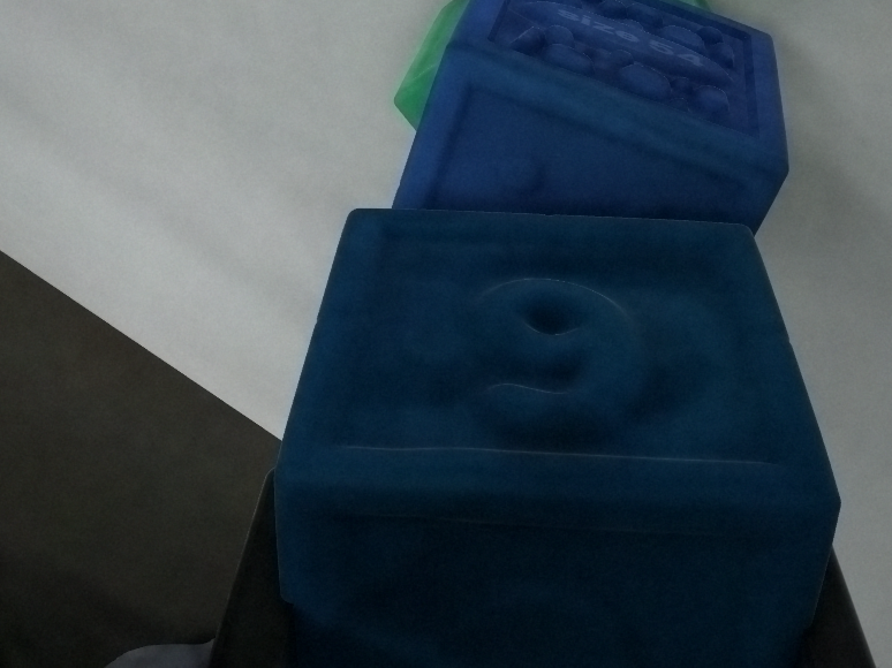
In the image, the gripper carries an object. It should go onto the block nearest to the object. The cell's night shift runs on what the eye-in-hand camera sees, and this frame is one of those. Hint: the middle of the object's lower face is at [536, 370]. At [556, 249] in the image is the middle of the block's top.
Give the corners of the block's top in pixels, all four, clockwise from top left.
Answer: [444, 40], [795, 170], [651, 427], [354, 317]
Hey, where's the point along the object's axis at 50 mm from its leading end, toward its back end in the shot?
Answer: [540, 648]
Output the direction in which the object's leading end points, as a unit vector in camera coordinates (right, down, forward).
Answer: [0.05, -0.50, 0.87]
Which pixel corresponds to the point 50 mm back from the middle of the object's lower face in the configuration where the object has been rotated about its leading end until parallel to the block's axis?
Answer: [477, 649]
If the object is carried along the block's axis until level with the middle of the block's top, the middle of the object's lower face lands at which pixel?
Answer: [552, 297]
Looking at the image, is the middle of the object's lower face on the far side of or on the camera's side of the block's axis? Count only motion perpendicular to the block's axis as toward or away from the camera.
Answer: Far side
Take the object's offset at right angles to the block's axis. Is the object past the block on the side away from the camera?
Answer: Yes
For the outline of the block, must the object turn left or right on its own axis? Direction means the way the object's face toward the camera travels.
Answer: Right
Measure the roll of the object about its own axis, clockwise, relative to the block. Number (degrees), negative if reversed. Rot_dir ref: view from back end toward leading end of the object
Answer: -16
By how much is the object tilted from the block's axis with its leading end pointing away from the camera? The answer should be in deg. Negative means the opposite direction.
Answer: +2
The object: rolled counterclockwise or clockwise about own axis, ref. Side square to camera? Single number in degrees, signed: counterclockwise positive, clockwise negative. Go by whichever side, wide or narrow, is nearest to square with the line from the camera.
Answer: -4
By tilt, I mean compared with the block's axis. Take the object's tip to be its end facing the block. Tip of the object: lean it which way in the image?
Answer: Right
